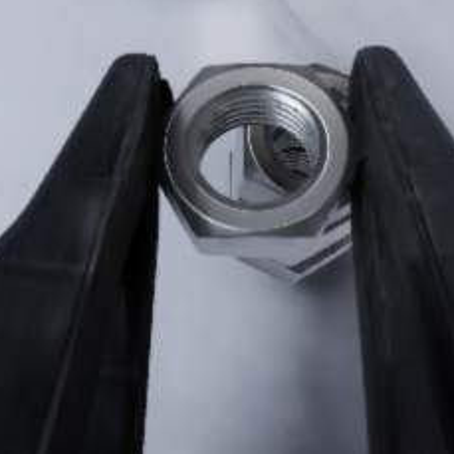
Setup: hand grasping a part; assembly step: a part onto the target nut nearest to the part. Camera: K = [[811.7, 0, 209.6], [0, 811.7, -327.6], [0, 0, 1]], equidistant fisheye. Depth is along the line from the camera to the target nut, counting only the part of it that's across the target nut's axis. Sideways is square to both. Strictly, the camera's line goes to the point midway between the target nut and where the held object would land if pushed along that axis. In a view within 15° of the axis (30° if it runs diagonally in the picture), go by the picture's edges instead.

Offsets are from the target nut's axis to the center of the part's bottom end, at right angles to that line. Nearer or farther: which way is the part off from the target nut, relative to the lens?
Nearer
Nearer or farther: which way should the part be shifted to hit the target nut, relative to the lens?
Farther
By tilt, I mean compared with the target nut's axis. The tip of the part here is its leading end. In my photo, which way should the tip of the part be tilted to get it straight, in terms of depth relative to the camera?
Toward the camera
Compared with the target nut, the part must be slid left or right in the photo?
Right
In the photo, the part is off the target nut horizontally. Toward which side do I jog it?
The right side
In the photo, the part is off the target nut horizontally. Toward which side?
The left side
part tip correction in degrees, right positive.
-5
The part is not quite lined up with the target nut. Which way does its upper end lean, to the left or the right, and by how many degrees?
To the left, 5°
